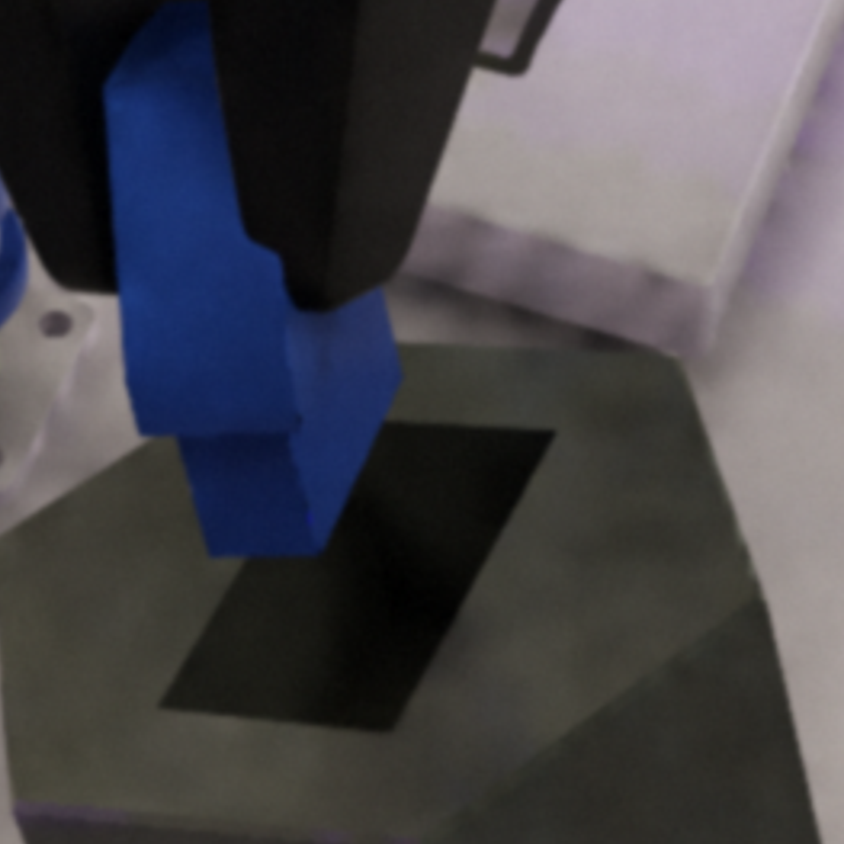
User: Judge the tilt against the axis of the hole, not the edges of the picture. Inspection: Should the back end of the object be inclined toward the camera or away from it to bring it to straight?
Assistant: The back end should be inclined 4.6° toward the camera.
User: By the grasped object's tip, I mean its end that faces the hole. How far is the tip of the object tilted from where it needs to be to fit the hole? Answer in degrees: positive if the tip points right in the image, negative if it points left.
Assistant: -3.4°
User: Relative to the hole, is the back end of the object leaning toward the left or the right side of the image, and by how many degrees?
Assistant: Toward the right side, 3.4 degrees
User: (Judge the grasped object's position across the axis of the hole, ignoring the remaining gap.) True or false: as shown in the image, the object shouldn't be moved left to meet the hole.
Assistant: True
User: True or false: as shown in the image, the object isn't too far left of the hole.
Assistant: False
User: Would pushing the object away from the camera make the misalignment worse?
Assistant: No
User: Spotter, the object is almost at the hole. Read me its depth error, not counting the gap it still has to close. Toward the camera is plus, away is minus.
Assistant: +1.2 mm
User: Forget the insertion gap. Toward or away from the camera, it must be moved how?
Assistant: Away from the camera
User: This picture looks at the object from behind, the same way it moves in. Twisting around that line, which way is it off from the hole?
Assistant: Counterclockwise.
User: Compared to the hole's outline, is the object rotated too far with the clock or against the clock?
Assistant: against
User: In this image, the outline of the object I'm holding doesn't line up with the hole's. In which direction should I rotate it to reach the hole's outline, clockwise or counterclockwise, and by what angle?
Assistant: Clockwise, 8.8°.
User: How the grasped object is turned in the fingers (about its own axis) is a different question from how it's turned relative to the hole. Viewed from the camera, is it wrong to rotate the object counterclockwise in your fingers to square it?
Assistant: Yes
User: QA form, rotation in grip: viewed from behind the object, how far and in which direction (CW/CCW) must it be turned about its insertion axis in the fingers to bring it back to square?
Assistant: 9.6° CW
